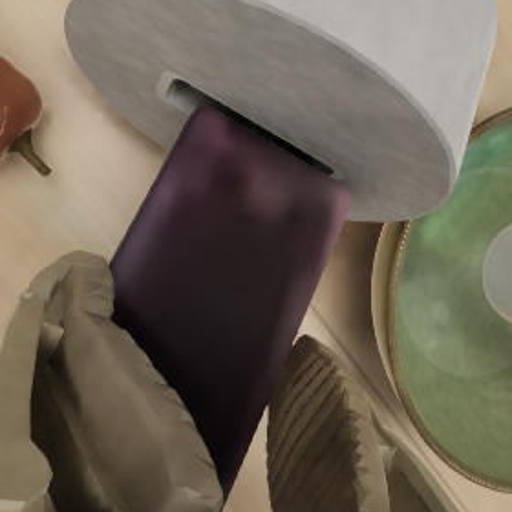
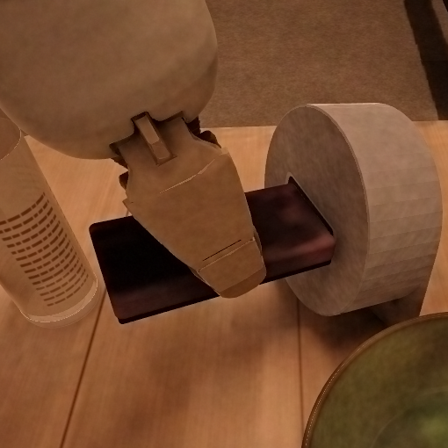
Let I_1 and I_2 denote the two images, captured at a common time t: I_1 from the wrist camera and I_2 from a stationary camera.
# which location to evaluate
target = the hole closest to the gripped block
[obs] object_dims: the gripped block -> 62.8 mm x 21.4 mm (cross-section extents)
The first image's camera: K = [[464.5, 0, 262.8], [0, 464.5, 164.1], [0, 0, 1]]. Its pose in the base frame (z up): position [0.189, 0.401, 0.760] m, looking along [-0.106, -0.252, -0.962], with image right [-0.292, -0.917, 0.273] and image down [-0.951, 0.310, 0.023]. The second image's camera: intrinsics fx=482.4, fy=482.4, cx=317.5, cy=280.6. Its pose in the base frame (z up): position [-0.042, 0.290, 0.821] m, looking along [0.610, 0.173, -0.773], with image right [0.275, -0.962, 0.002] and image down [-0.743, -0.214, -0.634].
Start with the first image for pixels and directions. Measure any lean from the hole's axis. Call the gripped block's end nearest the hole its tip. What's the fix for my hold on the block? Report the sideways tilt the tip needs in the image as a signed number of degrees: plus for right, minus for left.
-2°

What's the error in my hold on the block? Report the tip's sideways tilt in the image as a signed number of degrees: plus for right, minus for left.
2°

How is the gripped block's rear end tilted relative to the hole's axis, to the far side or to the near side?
Far side

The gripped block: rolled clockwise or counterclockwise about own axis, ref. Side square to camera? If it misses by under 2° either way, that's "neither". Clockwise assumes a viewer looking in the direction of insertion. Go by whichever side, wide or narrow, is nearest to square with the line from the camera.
Clockwise

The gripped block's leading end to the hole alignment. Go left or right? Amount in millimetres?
11 mm left

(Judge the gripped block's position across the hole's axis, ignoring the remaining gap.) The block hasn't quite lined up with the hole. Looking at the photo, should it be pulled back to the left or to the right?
It should be pulled back to the left.
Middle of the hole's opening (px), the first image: (249, 134)
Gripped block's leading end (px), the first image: (274, 151)
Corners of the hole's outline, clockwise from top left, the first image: (175, 75), (338, 172), (308, 182), (162, 98)
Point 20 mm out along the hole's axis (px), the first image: (225, 184)
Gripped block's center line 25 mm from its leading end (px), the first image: (243, 215)
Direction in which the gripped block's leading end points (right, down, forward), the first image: [0.42, -0.87, 0.24]
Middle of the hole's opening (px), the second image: (307, 214)
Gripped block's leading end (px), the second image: (313, 221)
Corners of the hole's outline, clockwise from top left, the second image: (289, 173), (334, 232), (326, 258), (284, 200)
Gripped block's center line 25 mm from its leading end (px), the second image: (277, 230)
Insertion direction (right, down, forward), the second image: [0.86, -0.19, 0.47]
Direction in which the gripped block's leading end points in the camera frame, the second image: [0.88, -0.26, 0.40]
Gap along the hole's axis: 2 mm
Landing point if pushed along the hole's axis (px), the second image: (315, 221)
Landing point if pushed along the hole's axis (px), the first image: (276, 147)

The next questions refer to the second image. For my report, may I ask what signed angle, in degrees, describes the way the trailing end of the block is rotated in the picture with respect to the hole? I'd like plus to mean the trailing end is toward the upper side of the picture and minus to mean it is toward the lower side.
-5°

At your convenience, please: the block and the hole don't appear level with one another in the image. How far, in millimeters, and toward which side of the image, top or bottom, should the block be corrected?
Toward the top, 5 mm

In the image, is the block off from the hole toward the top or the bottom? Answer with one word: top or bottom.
bottom
